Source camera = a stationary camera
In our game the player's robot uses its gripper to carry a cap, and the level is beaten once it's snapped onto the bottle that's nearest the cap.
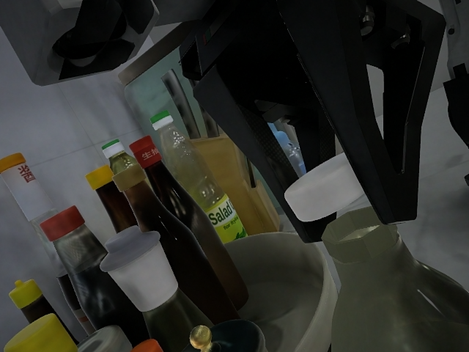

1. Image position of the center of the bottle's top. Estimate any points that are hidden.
[354, 224]

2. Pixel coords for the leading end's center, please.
[337, 198]

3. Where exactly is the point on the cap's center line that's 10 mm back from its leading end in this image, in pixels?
[322, 174]

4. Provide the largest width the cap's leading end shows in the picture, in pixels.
90

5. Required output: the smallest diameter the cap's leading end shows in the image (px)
22

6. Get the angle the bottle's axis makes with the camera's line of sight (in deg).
65

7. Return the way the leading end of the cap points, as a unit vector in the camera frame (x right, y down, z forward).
[0.55, 0.84, 0.04]

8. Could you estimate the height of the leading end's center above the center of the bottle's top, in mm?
12.4

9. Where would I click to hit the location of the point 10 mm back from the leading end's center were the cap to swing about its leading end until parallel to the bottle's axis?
[325, 173]

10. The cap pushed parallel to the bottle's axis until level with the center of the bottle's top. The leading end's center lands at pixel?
[351, 228]

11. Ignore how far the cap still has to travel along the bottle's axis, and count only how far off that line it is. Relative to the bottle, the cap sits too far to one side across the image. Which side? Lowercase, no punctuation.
left

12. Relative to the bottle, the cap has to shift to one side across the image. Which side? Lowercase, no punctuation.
right

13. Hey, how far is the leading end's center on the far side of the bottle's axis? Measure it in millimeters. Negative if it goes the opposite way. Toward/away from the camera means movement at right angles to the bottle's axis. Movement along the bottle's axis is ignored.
-2.2

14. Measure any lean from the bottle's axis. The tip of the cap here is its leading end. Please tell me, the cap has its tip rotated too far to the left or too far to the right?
Too far to the right.

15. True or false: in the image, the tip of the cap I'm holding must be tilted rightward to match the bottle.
False

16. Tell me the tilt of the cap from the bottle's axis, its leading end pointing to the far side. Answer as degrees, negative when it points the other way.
-6

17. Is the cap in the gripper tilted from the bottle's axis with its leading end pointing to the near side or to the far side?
Near side

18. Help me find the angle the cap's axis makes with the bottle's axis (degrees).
9
